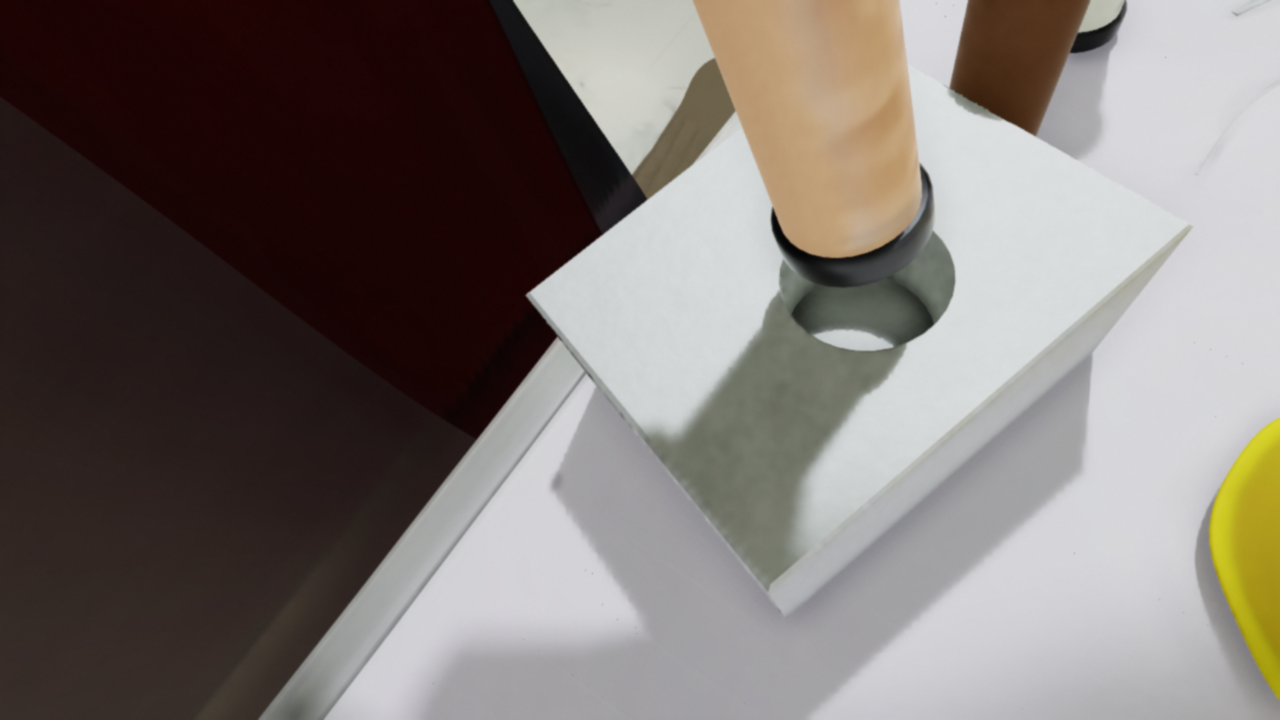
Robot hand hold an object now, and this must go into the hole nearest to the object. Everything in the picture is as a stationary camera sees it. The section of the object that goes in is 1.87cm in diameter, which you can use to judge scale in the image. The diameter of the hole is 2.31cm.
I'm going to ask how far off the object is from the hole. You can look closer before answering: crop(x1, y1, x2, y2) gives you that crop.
crop(530, 0, 1110, 580)
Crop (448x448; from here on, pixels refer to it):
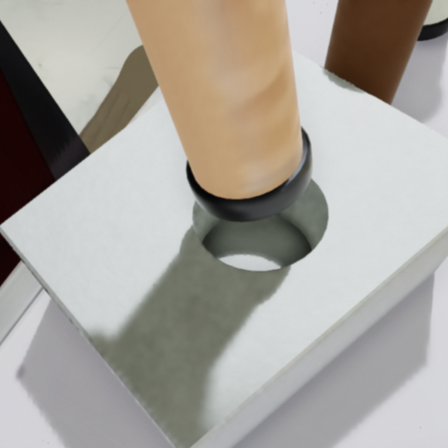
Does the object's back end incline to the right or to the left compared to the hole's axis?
Left
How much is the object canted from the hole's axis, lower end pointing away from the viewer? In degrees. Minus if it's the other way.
-2
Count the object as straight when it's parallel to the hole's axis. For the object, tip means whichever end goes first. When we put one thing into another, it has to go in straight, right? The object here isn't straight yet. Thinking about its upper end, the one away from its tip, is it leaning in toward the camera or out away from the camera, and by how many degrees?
Out away from the camera, 2 degrees.
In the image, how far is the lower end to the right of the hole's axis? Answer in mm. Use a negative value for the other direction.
-1.7
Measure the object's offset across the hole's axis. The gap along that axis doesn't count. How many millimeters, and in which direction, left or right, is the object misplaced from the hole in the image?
1.7 mm, left
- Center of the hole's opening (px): (258, 212)
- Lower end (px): (249, 175)
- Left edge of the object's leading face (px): (192, 180)
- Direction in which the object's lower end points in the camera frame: [0.39, 0.46, 0.80]
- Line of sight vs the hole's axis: 32 degrees
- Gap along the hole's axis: 11.5 mm
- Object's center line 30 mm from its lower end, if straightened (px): (258, 10)
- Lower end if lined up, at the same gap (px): (261, 174)
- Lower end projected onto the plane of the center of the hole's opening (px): (247, 213)
